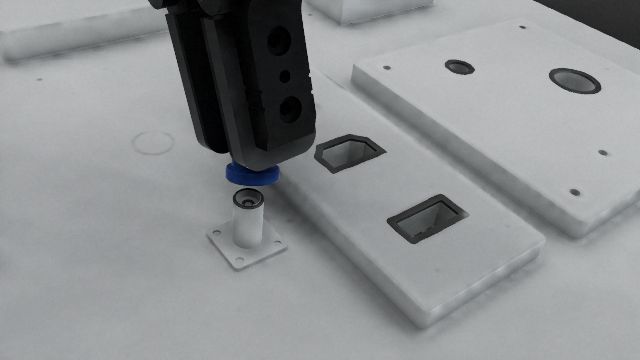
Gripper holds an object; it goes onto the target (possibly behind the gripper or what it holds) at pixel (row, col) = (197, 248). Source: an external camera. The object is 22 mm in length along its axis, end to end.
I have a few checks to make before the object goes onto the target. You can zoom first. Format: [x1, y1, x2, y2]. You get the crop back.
[200, 140, 300, 240]
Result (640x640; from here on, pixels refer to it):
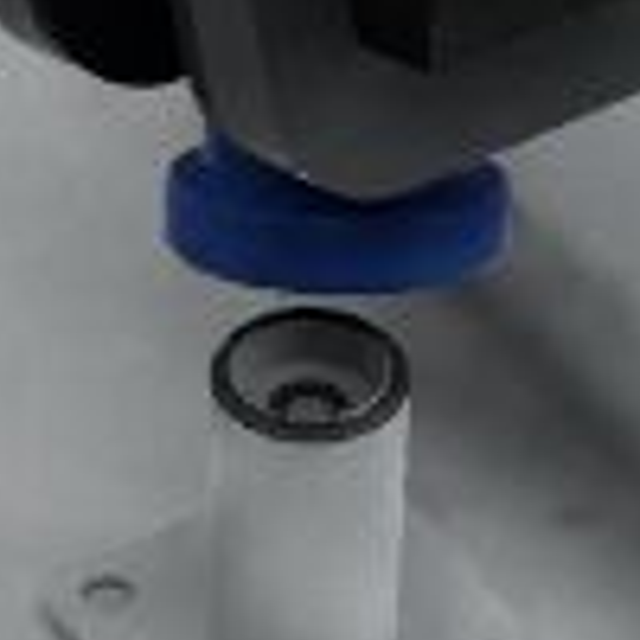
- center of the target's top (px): (310,367)
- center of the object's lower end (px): (337,248)
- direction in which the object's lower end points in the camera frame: [-0.05, 0.96, 0.28]
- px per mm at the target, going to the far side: 15.7
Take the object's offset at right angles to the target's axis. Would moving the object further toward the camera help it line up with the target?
Yes
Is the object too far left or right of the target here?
right
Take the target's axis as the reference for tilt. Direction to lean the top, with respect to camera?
Toward the camera.
